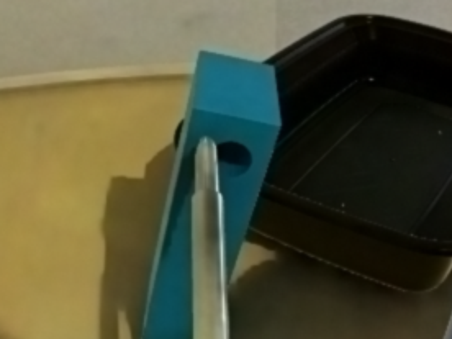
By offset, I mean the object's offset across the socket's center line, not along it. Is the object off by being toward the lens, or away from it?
Toward the lens, 9.3 mm.

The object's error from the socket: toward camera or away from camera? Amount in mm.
Toward camera, 9.3 mm.

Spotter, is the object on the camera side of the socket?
Yes

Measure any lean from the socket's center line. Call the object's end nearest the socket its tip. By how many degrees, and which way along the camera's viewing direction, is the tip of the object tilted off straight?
12° toward the camera

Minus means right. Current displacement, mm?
7.0 mm

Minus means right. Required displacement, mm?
-7.0 mm

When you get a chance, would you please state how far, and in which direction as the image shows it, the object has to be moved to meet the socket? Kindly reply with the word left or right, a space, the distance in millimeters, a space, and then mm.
right 7.0 mm

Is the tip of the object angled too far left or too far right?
Too far left
